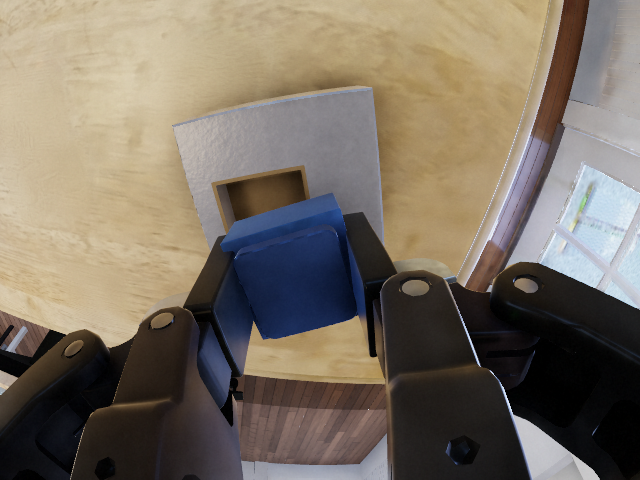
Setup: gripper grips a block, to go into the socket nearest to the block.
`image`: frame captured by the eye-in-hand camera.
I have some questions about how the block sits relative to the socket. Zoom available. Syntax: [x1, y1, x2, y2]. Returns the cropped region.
[130, 120, 400, 390]
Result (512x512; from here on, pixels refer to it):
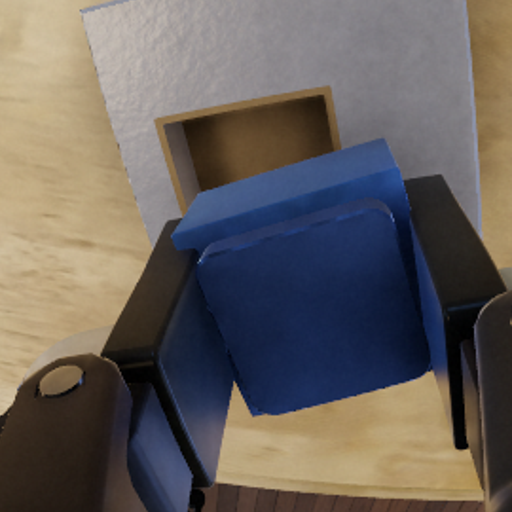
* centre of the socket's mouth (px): (258, 183)
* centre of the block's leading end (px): (318, 252)
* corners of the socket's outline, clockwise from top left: (162, 124), (324, 94), (349, 238), (203, 261)
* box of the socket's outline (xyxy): [162, 94, 349, 261]
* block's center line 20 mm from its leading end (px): (317, 309)
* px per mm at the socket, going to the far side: 4.3
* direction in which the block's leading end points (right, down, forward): [-0.06, -0.35, 0.94]
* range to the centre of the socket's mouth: 12.6 cm
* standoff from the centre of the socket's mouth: 28.4 mm
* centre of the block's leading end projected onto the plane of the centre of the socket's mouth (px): (316, 181)
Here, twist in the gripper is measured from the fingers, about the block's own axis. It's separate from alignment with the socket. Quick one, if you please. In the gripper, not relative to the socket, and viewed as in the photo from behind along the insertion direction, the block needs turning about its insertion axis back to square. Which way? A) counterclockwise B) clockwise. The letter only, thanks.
B
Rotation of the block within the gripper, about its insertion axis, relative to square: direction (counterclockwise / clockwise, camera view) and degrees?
counterclockwise, 6.9°
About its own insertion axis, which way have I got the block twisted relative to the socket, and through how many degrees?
Counterclockwise, through 7.3 degrees.
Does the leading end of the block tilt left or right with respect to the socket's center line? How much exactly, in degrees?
right, 2.0°
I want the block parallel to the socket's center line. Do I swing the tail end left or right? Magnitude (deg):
right, 2.0°
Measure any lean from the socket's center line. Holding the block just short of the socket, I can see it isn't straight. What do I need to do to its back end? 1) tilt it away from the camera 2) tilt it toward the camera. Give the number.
1
